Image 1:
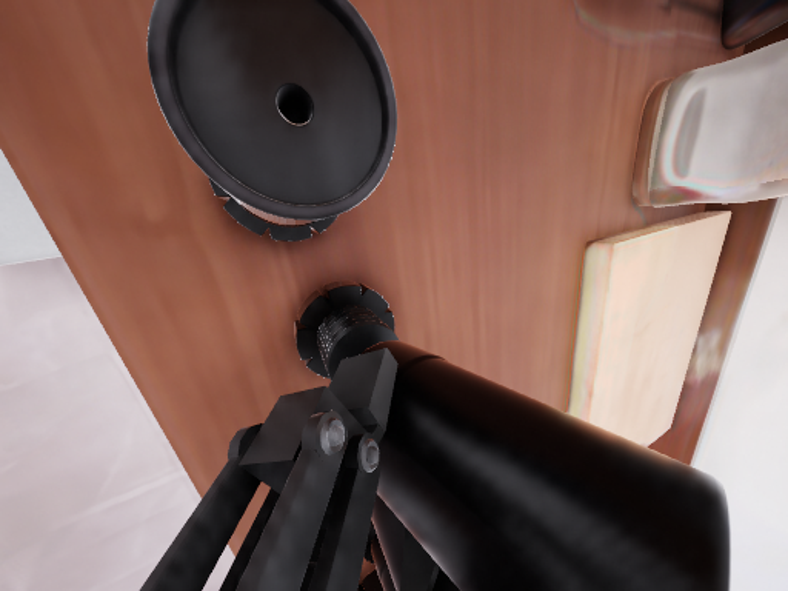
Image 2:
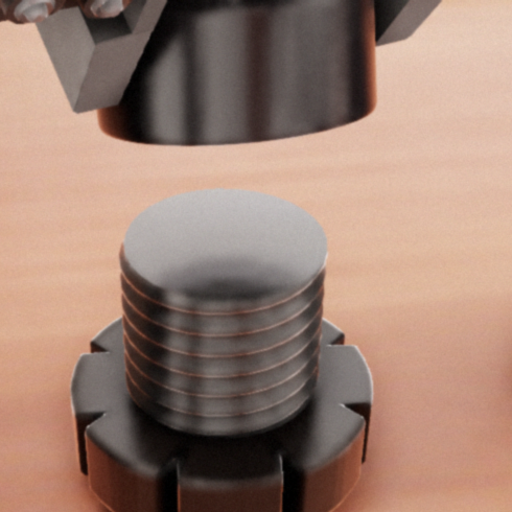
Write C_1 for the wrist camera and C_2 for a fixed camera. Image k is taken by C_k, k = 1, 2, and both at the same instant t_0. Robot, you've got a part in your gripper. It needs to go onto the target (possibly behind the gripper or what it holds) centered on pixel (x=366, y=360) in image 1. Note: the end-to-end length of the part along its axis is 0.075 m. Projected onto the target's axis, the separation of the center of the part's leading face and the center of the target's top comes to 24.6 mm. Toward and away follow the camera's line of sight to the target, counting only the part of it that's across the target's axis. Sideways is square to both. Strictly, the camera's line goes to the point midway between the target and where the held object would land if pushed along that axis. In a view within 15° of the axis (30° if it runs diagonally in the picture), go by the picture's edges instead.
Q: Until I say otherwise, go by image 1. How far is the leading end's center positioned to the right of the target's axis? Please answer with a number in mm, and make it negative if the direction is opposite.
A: -2.9

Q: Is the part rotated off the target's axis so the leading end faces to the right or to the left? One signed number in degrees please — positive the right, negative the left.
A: -16

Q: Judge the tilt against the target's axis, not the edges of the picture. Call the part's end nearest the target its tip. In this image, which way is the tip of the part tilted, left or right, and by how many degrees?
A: Left, 16 degrees

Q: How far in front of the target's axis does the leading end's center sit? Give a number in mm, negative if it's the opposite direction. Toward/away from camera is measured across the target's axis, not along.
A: -0.5
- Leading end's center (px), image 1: [382, 397]
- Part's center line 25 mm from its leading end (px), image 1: [433, 434]
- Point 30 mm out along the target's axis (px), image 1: [394, 400]
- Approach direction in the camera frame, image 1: [-0.41, -0.24, 0.88]
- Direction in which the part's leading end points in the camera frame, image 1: [-0.64, -0.12, 0.76]
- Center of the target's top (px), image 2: [225, 240]
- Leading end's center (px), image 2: [237, 115]
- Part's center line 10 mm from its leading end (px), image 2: [232, 49]
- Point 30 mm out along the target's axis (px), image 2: [226, 76]
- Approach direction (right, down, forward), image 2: [-0.01, 0.80, 0.61]
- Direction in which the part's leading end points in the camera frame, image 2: [0.08, 0.93, 0.37]
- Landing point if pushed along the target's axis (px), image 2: [235, 248]
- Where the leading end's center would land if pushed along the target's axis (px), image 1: [362, 365]

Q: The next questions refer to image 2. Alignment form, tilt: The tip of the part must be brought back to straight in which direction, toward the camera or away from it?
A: The tip must be brought back 15° away from the camera.

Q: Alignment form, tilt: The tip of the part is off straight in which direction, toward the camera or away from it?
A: The tip is off straight by 15° toward the camera.
